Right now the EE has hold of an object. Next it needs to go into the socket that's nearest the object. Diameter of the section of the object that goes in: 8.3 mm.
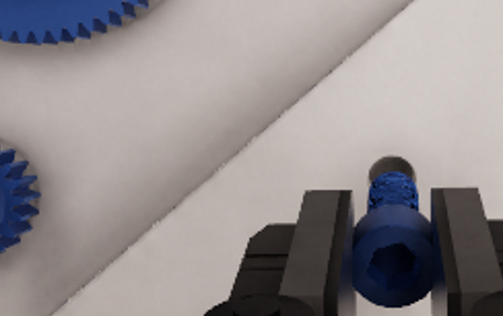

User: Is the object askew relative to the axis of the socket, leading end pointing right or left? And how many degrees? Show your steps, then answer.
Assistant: Leading end at [393, 193]
20 mm back along its center line: [391, 243]
If it were straight, that would be at [394, 207]
The difference has a component of 2.6 px left
At about 6.76 px/mm, that's 2.6 / 6.76 = 0.4 mm
Its back end leans asin(0.4 / 20) = 1° that way, so its leading end points right
Answer: Right, 1°
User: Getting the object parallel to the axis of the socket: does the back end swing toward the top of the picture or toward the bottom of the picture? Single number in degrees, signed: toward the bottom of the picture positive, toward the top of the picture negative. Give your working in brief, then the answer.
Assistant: Leading end at [393, 193]
20 mm back along its center line: [391, 243]
If it were straight, that would be at [394, 207]
The difference has a component of 36.8 px toward the bottom of the picture
At about 6.79 px/mm, that's 36.8 / 6.79 = 5.4 mm
Its back end leans asin(5.4 / 20) = 16° that way, so its leading end points toward the top of the picture
Answer: -16
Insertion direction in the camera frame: [-0.04, 0.02, 1.00]
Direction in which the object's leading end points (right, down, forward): [-0.02, -0.25, 0.97]
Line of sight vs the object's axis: 22°
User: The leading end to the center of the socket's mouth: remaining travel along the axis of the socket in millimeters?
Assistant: Hard to tell from nearly end-on: roughly 13 to 35 mm. A look from the side would help.
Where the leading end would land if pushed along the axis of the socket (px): [391, 181]
